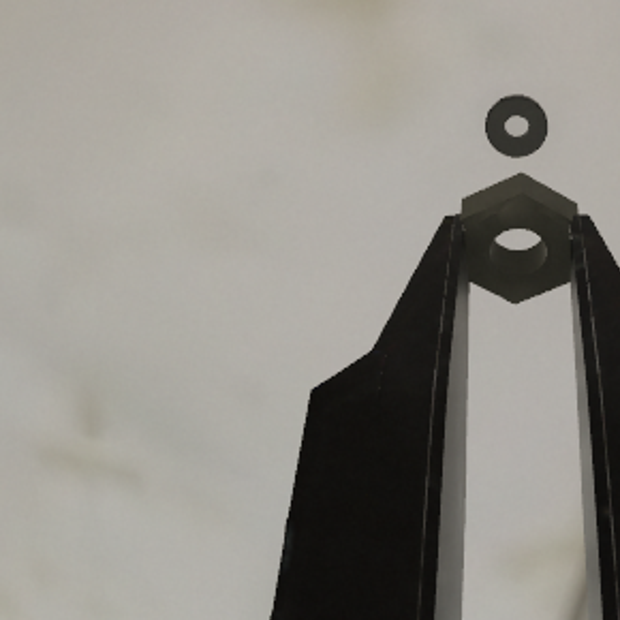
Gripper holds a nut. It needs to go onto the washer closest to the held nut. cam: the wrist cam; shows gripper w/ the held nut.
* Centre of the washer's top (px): (516, 127)
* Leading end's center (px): (517, 225)
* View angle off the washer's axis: 12°
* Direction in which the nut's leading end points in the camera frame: [0.02, -0.57, 0.82]
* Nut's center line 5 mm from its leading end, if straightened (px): (518, 238)
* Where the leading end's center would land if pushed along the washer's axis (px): (515, 106)
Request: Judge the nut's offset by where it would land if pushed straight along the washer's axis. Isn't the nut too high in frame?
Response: Yes
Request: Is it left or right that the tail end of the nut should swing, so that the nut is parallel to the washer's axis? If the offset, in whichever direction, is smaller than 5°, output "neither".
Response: neither
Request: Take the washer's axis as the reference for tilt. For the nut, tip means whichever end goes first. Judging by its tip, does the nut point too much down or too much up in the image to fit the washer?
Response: up
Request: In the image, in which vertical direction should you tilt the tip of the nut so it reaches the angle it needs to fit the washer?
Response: Down
